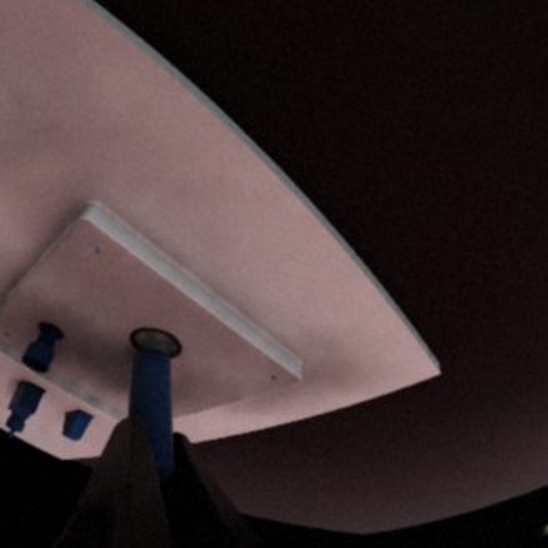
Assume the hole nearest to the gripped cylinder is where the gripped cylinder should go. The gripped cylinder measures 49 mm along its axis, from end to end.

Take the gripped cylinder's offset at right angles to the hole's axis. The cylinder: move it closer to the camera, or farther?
Closer
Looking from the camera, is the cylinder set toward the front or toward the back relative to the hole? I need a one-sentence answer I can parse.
It is set toward the back.
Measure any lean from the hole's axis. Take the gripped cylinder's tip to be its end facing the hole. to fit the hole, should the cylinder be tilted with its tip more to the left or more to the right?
right
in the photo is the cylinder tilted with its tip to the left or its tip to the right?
left
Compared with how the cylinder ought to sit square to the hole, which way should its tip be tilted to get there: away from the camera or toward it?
Toward it
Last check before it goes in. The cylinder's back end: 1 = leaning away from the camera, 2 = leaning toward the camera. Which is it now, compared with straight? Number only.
2
